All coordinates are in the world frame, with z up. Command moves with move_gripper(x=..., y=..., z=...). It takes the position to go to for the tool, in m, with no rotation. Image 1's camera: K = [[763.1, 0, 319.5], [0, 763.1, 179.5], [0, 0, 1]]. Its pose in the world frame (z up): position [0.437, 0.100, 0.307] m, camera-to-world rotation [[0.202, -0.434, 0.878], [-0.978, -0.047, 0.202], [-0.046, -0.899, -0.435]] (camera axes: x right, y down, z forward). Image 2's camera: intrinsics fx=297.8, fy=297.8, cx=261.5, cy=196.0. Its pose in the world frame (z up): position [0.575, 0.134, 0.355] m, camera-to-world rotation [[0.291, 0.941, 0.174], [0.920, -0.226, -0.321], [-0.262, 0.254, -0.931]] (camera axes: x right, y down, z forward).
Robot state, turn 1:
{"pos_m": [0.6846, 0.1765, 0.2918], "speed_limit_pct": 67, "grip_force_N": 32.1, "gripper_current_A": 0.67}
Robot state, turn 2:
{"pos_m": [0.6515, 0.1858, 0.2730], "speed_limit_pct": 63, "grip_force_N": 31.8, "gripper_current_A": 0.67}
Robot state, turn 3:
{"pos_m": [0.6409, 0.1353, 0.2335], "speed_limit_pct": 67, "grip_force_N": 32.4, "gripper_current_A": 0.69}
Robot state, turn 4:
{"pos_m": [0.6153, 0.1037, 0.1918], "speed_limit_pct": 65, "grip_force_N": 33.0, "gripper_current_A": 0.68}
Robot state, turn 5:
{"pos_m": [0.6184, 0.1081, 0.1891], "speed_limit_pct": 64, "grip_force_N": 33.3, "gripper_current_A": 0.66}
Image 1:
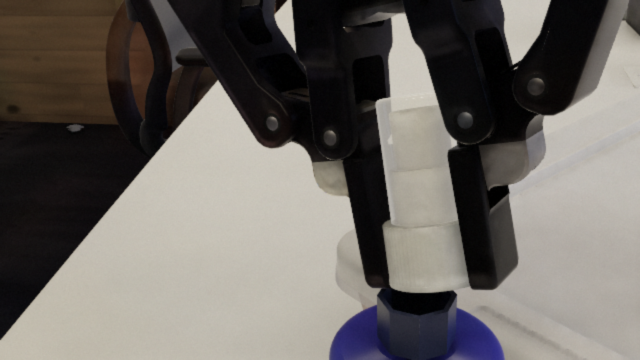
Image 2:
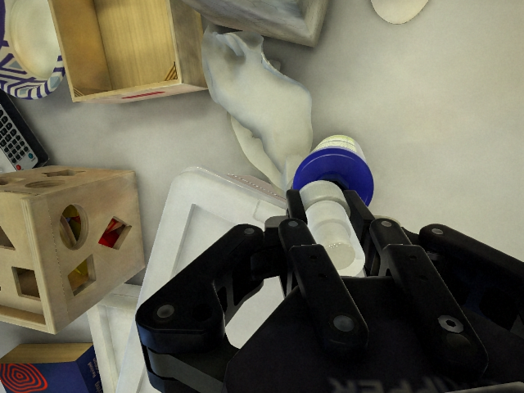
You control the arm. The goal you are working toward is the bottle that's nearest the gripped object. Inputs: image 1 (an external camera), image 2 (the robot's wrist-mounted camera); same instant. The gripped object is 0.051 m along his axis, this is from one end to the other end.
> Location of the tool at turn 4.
[0.6153, 0.1037, 0.1918]

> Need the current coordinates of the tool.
[0.6184, 0.1081, 0.1891]

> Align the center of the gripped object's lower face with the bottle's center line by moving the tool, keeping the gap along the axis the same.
move_gripper(x=0.6177, y=0.1143, z=0.1891)

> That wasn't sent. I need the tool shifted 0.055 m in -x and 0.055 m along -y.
move_gripper(x=0.5634, y=0.0531, z=0.1891)
